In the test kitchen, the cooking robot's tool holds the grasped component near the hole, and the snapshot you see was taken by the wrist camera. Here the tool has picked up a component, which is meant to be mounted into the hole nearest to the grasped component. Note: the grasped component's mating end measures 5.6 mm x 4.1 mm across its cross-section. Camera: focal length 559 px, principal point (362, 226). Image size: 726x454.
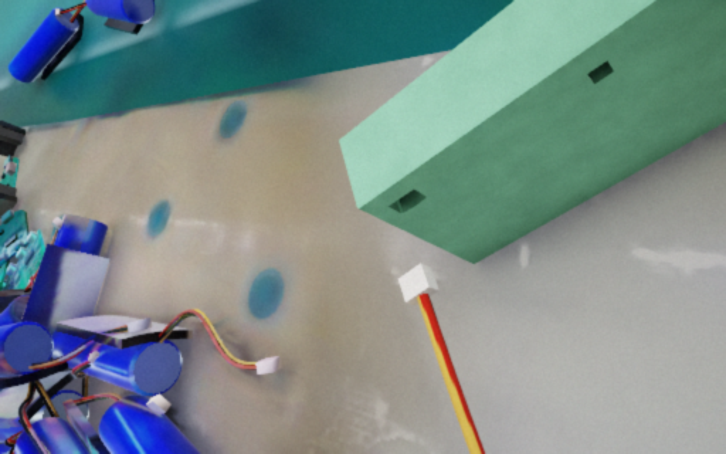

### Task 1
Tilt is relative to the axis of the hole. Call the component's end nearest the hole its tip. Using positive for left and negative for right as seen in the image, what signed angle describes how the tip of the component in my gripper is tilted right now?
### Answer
-2°
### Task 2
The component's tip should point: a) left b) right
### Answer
a
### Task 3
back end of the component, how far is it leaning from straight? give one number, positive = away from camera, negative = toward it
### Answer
-7°
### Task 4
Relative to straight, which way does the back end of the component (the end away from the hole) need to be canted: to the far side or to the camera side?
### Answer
Far side
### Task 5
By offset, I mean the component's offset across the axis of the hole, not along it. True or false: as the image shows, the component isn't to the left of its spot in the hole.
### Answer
False
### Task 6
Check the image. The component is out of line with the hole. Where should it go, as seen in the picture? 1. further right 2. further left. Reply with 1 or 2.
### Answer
1
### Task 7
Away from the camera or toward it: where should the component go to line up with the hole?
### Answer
Toward it
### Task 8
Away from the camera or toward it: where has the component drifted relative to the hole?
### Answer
Away from it
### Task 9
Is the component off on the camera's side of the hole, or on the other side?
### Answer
the other side
